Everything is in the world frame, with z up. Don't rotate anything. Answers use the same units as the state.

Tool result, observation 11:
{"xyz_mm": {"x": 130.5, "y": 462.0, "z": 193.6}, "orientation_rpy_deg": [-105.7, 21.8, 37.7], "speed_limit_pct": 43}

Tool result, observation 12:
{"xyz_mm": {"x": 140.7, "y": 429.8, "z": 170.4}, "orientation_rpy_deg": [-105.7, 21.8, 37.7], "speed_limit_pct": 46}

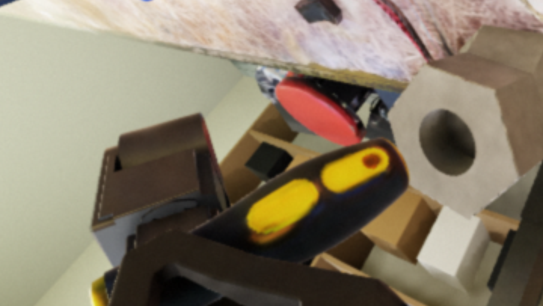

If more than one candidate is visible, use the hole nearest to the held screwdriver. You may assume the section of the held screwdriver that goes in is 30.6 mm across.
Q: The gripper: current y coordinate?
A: 429.8
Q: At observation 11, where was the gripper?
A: {"x": 130.5, "y": 462.0, "z": 193.6}
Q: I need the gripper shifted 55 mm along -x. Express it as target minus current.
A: {"x": -55.0, "y": 0.0, "z": 0.0}
